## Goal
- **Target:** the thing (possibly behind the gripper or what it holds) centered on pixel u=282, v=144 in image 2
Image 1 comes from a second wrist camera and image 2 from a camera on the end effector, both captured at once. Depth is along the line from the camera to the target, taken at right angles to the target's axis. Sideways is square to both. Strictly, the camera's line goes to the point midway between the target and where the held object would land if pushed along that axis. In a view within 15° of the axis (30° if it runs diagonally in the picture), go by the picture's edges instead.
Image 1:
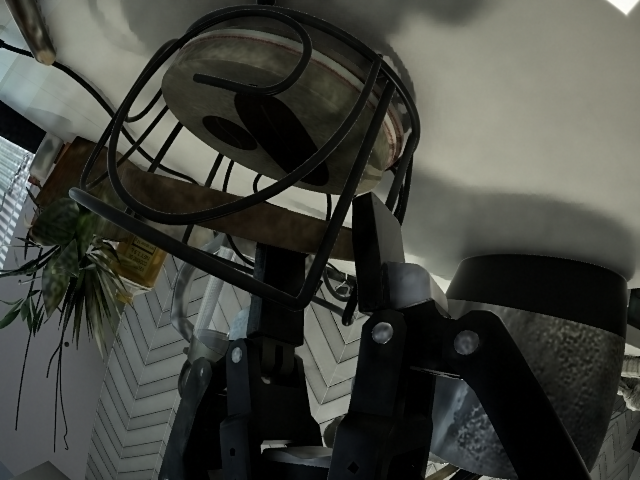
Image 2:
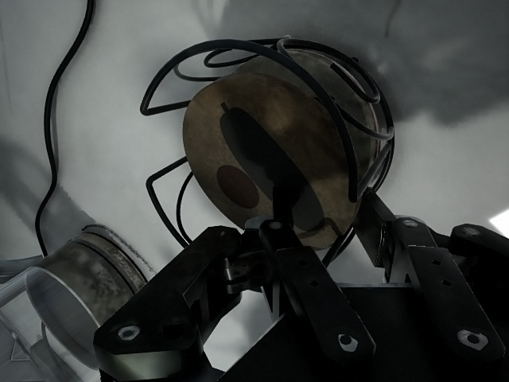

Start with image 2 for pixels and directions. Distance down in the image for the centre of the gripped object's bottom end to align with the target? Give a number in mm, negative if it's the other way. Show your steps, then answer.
Leading end at (268, 167), target at (282, 144)
Gap along the axis ≈ 25.6 mm
Pushed straight on, it lands at (289, 151)
Its miss has a component of 9.0 px down in the image
Scale that way ≈ 1.74 px/mm
Offset = 9.0 / 1.74 = 5.2 mm
=> -5.2
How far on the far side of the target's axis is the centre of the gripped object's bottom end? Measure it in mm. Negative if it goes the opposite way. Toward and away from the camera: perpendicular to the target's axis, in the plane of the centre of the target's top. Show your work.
Image 2: leading end at (268, 167), target at (282, 144)
Image 1: leading end at (250, 200), target at (265, 141)
Let g be the gap along the axis, d the offset away from image 2's camera, and s the offset downward in image 2
s ≈ 5.2 mm
In image 2 it looks 12.3 mm out along the axis: 0.53 g + 0.85 d - 0.02 s = 12.3
In image 1 it looks 23.1 mm out along the axis: 0.93 g + 0.36 d - 0.07 s = 23.1
Solving: g = 25.8 mm, d = -1.5 mm
=> -1.5
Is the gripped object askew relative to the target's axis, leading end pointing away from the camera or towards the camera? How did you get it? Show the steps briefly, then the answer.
If it were straight, the gripped object would be seen about 36° from end-on
It's seen about 48° from end-on
Its back end leans 48 - 36 = 12° away from the camera, so its leading end points towards the camera
=> Towards
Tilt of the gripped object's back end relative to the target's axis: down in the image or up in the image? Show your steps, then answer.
Leading end at (268, 167)
10 mm back along its center line: (257, 177)
If it were straight, that would be at (258, 174)
The difference has a component of 2.4 px down in the image
At about 2.02 px/mm, that's 2.4 / 2.02 = 1.2 mm
Its back end leans asin(1.2 / 10) = 7° that way, so its leading end points up in the image
=> Down
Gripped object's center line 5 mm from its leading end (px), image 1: (247, 213)
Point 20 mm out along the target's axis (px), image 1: (244, 183)
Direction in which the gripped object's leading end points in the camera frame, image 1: [0.27, -0.96, -0.05]
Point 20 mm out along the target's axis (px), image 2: (265, 156)
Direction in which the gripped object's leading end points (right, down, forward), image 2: [0.54, -0.58, 0.61]
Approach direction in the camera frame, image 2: [0.50, -0.41, 0.76]
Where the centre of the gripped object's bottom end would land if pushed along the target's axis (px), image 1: (277, 144)
